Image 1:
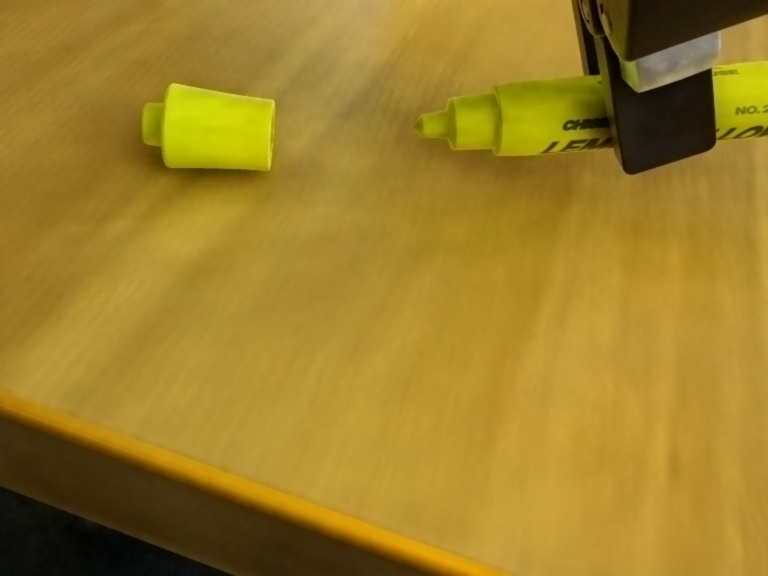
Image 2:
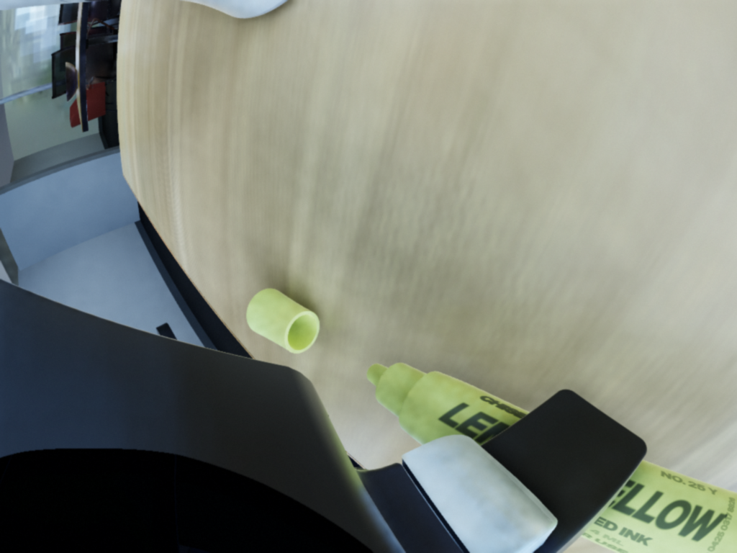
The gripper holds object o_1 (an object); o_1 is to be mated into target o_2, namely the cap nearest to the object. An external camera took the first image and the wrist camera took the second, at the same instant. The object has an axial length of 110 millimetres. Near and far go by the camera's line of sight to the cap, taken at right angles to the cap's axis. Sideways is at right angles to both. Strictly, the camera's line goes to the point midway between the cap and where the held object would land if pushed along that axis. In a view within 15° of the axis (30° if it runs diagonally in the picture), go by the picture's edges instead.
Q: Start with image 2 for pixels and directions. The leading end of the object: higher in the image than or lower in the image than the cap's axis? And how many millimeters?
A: 0 mm
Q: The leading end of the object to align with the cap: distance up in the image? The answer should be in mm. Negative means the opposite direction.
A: 0
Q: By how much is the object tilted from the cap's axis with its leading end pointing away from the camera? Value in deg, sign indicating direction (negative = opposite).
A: 9
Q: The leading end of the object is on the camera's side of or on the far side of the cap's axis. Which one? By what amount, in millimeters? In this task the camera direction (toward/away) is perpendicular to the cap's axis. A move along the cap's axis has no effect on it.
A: camera's side, 5 mm
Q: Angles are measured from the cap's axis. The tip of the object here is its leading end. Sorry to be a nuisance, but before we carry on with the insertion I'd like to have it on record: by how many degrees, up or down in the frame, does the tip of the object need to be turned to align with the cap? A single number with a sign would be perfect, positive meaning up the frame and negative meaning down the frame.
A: -4°
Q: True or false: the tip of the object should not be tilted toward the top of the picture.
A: True
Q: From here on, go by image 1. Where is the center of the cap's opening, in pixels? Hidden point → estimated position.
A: x=271, y=135
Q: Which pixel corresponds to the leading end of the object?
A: x=412, y=127
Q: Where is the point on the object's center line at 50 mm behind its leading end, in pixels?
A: x=621, y=110
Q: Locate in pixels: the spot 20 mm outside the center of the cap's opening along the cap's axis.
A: x=358, y=144
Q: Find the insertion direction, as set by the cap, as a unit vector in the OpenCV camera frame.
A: [-0.99, -0.08, -0.10]
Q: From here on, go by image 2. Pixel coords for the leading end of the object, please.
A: x=368, y=368
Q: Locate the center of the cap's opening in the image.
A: x=302, y=332
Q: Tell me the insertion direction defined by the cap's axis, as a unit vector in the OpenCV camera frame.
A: [-0.77, -0.26, 0.58]
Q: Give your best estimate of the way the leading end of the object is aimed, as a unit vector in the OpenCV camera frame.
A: [-0.66, -0.23, 0.71]
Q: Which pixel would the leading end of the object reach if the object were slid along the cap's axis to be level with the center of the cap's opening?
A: x=293, y=327
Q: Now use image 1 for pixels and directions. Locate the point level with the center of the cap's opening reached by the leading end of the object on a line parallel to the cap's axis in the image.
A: x=273, y=113
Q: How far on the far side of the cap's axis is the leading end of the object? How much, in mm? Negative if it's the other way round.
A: 2
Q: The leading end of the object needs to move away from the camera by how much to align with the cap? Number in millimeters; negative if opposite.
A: -2
